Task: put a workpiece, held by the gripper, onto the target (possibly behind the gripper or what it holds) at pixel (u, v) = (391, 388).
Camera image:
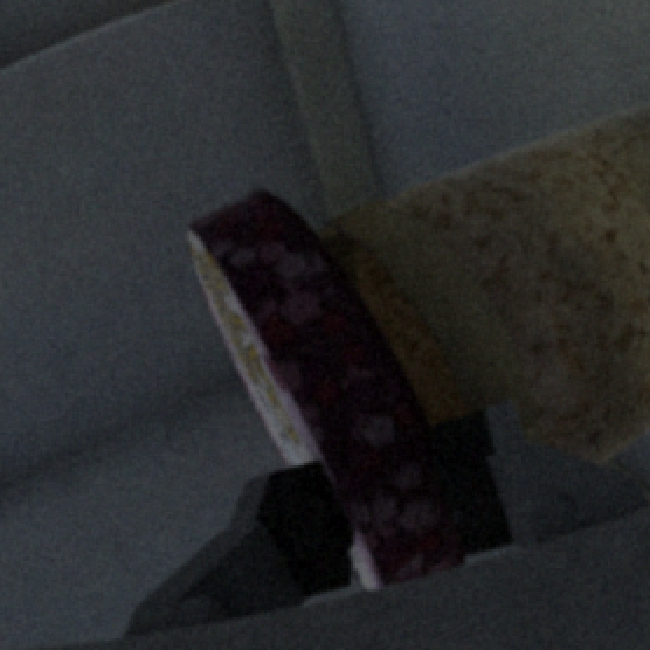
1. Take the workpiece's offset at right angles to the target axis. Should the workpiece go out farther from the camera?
Yes
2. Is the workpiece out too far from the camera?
No
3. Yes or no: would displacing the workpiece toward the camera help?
No
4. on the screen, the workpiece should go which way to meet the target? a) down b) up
a
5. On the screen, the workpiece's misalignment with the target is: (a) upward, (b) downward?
(a) upward
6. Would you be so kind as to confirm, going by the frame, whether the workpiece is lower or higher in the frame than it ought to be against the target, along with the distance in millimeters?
Higher, 5.3 mm
